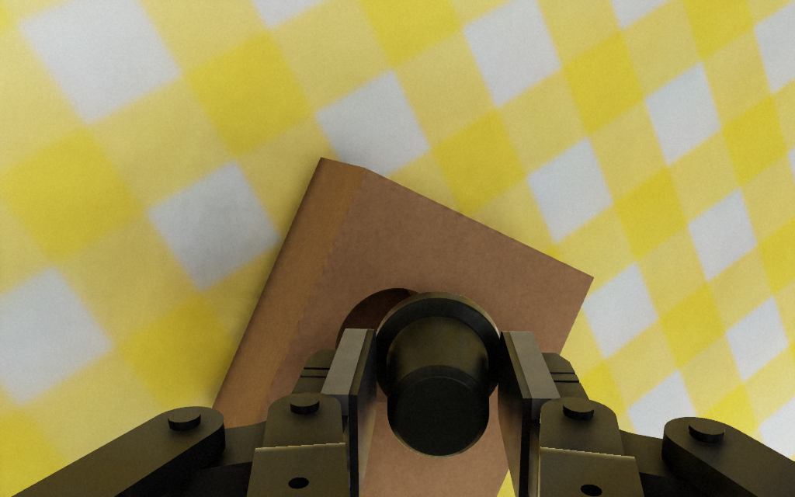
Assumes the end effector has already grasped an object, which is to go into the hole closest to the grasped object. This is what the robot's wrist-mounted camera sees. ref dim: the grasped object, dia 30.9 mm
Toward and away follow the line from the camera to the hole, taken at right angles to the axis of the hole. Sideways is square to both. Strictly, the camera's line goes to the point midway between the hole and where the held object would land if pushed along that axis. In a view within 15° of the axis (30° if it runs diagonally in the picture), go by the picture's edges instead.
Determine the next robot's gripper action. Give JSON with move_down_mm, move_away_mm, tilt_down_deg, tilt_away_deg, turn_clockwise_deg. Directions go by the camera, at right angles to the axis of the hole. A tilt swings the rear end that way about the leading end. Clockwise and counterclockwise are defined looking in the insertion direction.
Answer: {"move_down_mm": 6.3, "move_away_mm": 0.0, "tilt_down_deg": -19, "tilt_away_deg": 19, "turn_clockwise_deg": 0}
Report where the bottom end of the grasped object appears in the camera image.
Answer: (437, 349)
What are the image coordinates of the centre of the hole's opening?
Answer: (392, 345)
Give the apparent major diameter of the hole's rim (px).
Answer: 120 px
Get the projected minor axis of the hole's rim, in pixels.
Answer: 103 px
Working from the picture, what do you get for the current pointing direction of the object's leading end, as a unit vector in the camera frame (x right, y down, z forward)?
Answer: [0.05, -0.25, 0.97]
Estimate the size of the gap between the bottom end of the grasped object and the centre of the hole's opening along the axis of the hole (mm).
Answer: 18.8 mm
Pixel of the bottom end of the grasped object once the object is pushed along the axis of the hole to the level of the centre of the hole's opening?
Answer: (406, 327)
